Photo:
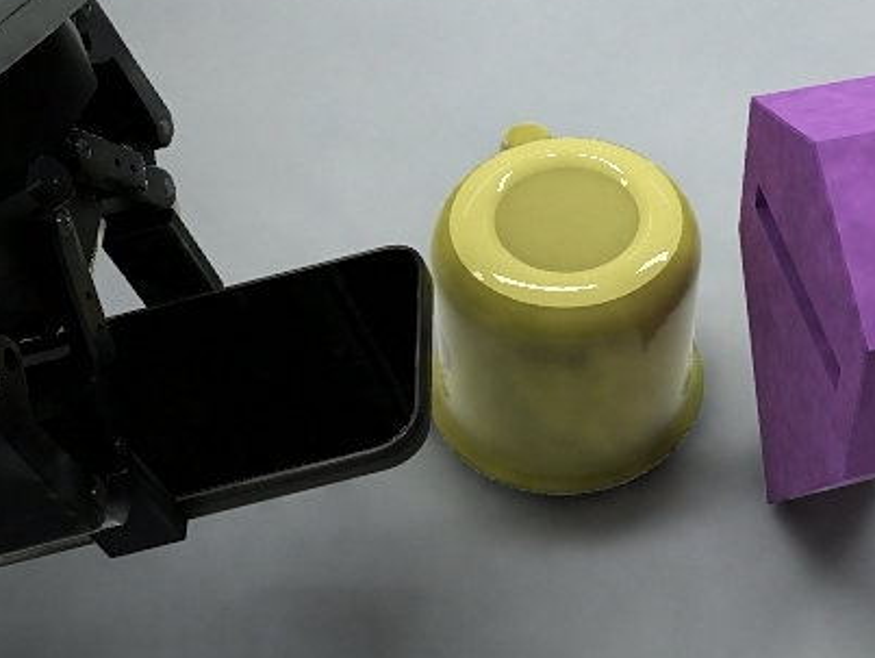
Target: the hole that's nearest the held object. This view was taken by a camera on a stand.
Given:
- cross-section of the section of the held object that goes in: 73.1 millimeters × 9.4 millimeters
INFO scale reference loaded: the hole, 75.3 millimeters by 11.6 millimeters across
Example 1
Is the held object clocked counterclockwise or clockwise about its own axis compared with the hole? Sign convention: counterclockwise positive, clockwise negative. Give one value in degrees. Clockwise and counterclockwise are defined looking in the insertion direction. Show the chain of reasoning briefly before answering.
Across its leading end, its midline runs from x=426, y=431 to x=429, y=261
Matched to the hole, that would run from x=427, y=433 to x=428, y=259
So it's rolled about 2° counterclockwise
So: +2
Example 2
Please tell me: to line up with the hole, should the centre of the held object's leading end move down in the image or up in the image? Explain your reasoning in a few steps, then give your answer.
Leading end at x=428, y=342, hole at x=795, y=283
Gap along the axis ≈ 107.8 mm
Pushed straight in, it lands at x=792, y=266
Its miss has a component of 16.5 px up in the image
Scale that way ≈ 3.38 px/mm
Offset = 16.5 / 3.38 = 4.9 mm
So: Down
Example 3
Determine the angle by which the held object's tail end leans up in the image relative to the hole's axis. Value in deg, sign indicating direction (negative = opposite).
-2
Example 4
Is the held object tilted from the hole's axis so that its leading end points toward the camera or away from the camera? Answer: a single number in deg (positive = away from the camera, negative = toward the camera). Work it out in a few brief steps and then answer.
If it were straight, the held object would be seen about 86° from end-on
It's seen about 106° from end-on
Its tail end leans 106 - 86 = 20° away from the camera, so its leading end points toward the camera
So: -20
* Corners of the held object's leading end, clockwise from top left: x=424, y=251, x=435, y=271, x=432, y=440, x=420, y=421
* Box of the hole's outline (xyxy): [755, 181, 840, 394]
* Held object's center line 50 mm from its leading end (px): x=256, y=386
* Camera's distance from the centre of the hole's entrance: 52.7 cm
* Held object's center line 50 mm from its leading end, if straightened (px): x=241, y=381
